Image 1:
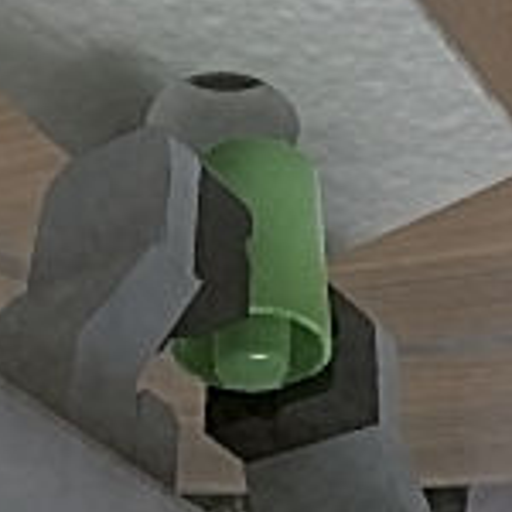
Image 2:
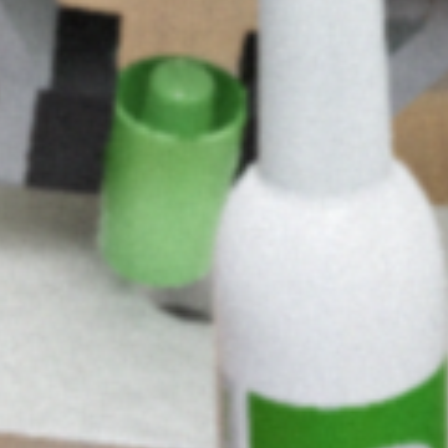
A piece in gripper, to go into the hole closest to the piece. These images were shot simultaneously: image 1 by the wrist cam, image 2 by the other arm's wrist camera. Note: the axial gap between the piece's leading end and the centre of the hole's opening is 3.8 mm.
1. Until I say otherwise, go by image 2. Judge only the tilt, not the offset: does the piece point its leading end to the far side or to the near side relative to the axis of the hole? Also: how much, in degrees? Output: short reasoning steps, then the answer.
Leading end at (158, 245)
20 mm back along its center line: (176, 123)
If it were straight, that would be at (184, 127)
The difference has a component of 2.7 px to the far side
At about 5.29 px/mm, that's 2.7 / 5.29 = 0.5 mm
Its tail end leans asin(0.5 / 20) = 1° that way, so its leading end points to the near side
Answer: 1 deg to the near side
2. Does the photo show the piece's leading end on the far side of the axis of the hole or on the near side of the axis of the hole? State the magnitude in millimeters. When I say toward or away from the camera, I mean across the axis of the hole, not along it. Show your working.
Image 2: leading end at (158, 245), hole at (198, 270)
Image 1: leading end at (252, 178), hole at (222, 128)
Let g be the gap along the axis, d the offset away from image 2's camera, and s the offset to the right in image 2
s ≈ -5.7 mm
In image 2 it looks 1.8 mm out along the axis: 0.72 g + 0.7 d + 0.01 s = 1.8
In image 1 it looks 3.8 mm across the axis (right is positive): -0.88 d - 0.48 s = 3.8
Solving: g = 3.8 mm, d = -1.2 mm
Answer: 1.2 mm to the near side
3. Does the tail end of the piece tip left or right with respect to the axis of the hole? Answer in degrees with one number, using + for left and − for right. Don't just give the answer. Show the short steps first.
Leading end at (158, 245)
20 mm back along its center line: (176, 123)
If it were straight, that would be at (184, 127)
The difference has a component of 9.5 px left
At about 8.15 px/mm, that's 9.5 / 8.15 = 1.2 mm
Its tail end leans asin(1.2 / 20) = 3° that way, so its leading end points right
Answer: 3
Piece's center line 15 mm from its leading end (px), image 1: (252, 282)
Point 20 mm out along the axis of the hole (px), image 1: (218, 259)
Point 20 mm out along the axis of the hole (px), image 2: (225, 155)
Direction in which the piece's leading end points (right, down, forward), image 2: [-0.13, 0.85, 0.50]
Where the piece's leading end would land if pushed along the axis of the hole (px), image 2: (153, 266)
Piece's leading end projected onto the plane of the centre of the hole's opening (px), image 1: (253, 155)
